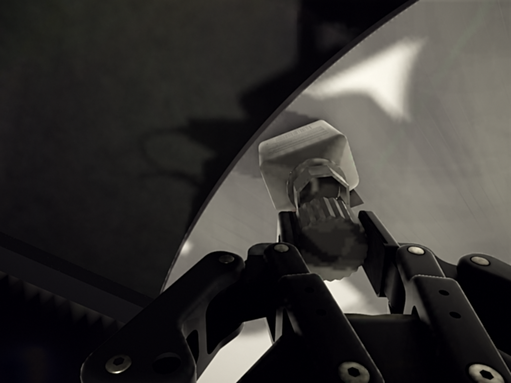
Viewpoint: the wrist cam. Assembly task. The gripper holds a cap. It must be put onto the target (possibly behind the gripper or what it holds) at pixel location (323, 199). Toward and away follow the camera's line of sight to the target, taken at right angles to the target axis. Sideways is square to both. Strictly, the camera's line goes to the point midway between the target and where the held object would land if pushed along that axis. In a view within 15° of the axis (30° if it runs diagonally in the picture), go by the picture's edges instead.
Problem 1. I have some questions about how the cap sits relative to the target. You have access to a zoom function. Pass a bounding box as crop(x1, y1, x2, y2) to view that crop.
crop(240, 160, 390, 310)
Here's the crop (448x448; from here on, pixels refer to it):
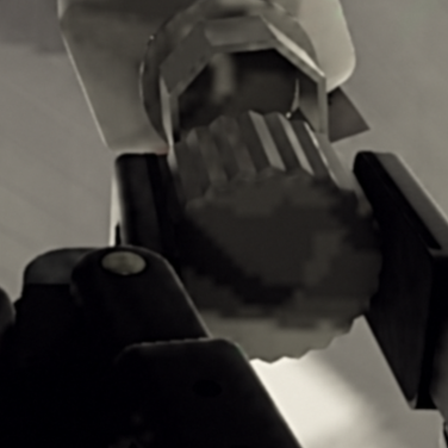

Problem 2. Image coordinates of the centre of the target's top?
[248, 118]

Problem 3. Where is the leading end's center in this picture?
[248, 207]

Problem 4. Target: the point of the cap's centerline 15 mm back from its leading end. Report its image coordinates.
[266, 257]

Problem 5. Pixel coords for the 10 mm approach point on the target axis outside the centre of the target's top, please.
[260, 139]

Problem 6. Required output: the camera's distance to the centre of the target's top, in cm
18.1 cm

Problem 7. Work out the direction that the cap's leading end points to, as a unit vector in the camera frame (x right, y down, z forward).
[0.00, -0.38, 0.92]

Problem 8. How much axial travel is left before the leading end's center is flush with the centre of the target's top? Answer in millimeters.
12.3 mm

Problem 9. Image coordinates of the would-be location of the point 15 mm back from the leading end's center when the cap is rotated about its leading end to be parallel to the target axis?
[267, 250]

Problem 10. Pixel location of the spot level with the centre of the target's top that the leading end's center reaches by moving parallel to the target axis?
[235, 176]

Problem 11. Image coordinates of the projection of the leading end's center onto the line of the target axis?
[263, 145]

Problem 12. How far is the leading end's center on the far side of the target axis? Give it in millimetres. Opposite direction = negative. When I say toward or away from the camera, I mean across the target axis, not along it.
+8.6

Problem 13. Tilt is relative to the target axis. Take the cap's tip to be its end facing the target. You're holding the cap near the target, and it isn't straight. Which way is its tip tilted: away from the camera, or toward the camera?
toward

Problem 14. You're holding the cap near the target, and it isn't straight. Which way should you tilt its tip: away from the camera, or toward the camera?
away

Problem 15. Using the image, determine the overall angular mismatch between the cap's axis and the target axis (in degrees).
4°
